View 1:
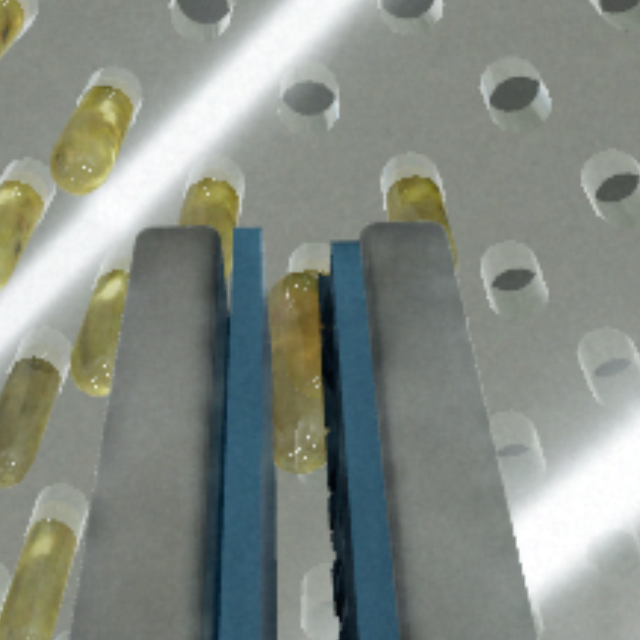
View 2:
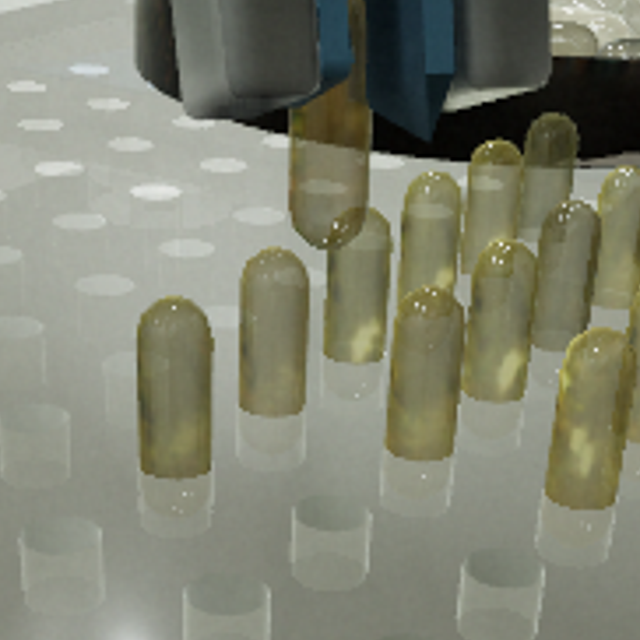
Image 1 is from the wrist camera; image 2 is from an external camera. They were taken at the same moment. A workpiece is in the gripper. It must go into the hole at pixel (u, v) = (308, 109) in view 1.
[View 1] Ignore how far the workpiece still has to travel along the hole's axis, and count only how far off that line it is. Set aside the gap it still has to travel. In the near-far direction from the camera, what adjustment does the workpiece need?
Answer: Move it nearer the camera.
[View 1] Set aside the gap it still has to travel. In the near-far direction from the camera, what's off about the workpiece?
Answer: It's too far from the camera.
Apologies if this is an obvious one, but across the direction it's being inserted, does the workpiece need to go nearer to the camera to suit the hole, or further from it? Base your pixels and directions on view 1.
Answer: nearer
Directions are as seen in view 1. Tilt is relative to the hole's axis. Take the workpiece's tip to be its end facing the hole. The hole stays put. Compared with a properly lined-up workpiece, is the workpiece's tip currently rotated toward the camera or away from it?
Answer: The tip is rotated 3° toward the camera.
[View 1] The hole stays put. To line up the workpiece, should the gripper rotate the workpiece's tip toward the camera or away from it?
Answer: Rotate the tip 3° away from the camera.
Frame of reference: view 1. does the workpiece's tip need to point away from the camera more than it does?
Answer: yes
